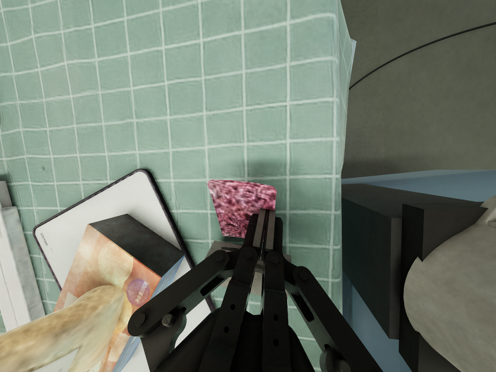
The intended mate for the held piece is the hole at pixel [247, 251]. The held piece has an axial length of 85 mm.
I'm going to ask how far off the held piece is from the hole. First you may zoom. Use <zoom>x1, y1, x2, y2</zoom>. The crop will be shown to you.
<zoom>190, 130, 330, 270</zoom>
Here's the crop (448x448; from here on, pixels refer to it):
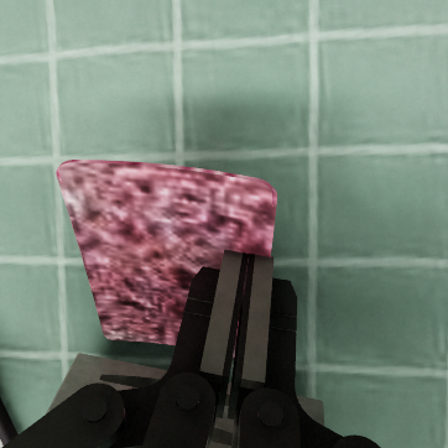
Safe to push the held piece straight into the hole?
Not yet. Tilt the held piece's back end 4.9° to the right and 17.9° further from the camera, pivoting on its leading end. Shift the held piece 2 mm to the right and 13 mm nearer to the camera. Then push it straight in.
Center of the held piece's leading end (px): x=180, y=347
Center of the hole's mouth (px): x=182, y=389
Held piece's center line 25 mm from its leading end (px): x=176, y=308
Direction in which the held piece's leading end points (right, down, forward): [0.04, 0.73, 0.69]
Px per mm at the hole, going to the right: 3.0
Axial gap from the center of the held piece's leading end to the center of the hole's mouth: 6 mm
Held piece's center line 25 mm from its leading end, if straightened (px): x=184, y=291
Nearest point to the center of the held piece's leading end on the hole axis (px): x=183, y=376
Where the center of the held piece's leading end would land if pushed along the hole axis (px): x=179, y=360
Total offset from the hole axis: 13 mm
